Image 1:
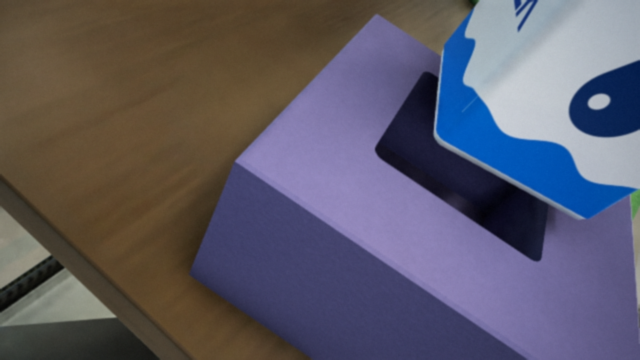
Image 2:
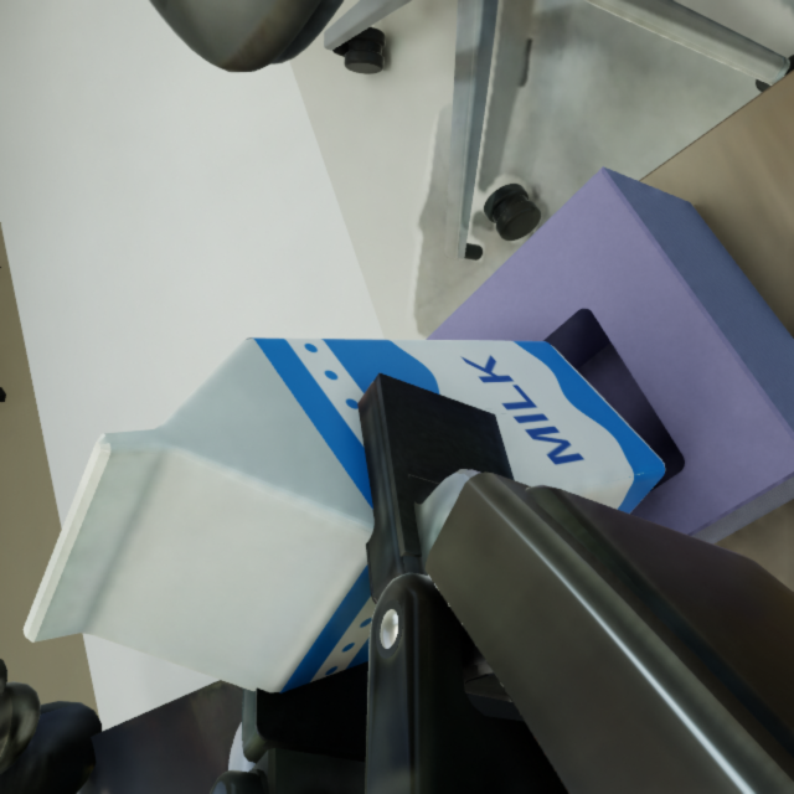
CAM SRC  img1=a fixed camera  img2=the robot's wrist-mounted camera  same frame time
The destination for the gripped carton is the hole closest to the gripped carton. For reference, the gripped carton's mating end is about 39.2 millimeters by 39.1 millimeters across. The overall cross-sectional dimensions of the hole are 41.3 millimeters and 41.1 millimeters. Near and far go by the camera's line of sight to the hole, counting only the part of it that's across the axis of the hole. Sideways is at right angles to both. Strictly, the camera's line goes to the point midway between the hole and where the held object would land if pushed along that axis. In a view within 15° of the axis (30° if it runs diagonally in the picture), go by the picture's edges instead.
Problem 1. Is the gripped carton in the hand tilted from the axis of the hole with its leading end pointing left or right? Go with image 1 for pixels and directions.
Left
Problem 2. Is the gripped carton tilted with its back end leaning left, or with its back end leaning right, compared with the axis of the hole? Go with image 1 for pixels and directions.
Right
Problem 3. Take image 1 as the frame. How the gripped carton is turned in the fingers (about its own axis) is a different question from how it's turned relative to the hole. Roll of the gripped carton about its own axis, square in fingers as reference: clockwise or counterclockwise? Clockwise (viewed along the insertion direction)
Counterclockwise
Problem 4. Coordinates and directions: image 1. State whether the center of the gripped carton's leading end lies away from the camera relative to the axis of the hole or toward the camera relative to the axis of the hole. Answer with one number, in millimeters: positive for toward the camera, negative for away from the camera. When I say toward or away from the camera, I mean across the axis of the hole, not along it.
-6.2
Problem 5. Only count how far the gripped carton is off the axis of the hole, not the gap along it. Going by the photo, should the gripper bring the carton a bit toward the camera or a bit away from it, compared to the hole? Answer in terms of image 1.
A bit toward the camera, 6.2 mm.
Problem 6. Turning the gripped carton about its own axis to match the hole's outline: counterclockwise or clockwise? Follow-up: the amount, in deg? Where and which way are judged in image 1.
13° clockwise
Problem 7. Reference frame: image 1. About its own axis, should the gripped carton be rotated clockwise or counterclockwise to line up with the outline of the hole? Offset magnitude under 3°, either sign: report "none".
Clockwise
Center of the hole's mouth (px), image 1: (474,153)
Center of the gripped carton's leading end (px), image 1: (501,130)
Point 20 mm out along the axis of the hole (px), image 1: (534,92)
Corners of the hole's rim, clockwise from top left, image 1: (424,67), (555,154), (540,266), (371,152)
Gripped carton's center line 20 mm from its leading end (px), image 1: (569,68)
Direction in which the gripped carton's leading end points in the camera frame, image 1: [-0.43, 0.56, 0.71]
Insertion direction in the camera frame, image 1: [-0.38, 0.59, 0.72]
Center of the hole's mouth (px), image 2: (565,434)
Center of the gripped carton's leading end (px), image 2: (558,463)
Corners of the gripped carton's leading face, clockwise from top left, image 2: (551,340), (675,467), (565,587), (464,461)
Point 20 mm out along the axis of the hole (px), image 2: (512,438)
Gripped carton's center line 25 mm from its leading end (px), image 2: (483,476)
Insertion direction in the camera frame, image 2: [0.68, 0.00, 0.73]
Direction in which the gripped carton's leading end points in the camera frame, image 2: [0.71, -0.04, 0.70]
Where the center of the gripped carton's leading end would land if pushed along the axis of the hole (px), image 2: (571,462)
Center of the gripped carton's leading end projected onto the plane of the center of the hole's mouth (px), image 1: (486,145)
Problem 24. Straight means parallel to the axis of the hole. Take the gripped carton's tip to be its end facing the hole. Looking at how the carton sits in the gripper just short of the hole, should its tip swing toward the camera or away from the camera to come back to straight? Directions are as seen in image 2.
Its tip should swing 3° away from the camera.
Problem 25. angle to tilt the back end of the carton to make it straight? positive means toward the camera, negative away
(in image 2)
+3°
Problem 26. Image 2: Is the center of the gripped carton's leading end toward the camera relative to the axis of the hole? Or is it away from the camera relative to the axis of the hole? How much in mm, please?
0.9 mm toward
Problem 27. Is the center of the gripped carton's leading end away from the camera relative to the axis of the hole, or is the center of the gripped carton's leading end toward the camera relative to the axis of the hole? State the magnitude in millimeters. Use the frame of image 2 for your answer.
0.9 mm toward
